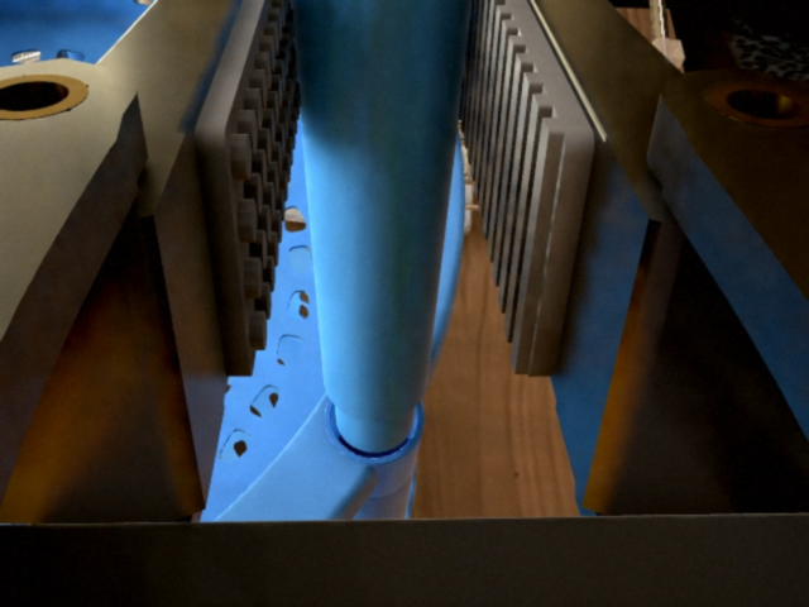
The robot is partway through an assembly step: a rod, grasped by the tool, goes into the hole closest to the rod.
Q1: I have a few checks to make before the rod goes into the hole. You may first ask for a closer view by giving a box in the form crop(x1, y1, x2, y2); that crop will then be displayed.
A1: crop(240, 280, 540, 580)
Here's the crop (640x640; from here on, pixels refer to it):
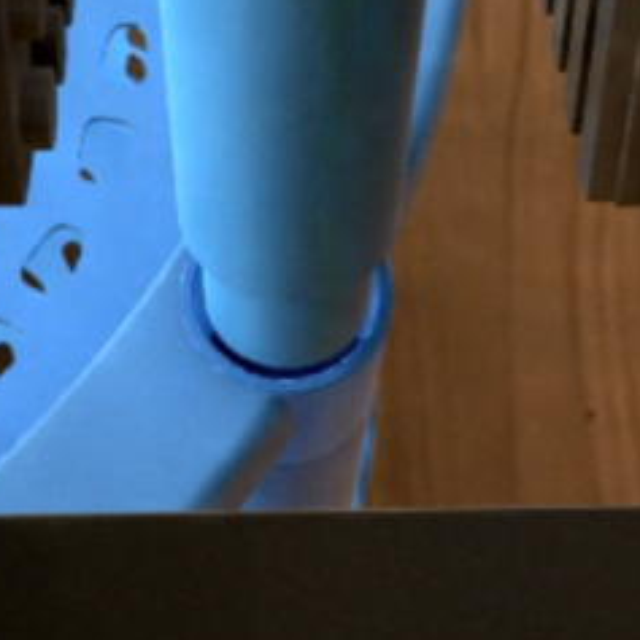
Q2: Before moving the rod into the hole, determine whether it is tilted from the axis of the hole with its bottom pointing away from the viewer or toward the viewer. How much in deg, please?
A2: toward, 7.3°
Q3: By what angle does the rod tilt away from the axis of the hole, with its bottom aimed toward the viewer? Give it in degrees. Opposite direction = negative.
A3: +7.3
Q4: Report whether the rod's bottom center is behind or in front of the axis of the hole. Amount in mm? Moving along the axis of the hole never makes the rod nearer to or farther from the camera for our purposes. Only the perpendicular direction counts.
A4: in front, 2 mm
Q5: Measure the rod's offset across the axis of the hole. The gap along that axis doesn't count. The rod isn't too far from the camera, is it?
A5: No, it isn't.
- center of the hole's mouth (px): [286, 289]
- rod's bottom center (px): [288, 295]
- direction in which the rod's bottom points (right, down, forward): [-0.04, 0.58, 0.81]
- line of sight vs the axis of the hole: 20.5°
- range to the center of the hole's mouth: 19.0 cm
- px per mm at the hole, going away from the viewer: 8.9
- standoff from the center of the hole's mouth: 3 mm
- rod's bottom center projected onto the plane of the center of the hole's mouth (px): [287, 305]
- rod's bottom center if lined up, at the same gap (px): [286, 279]
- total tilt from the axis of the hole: 7.3°
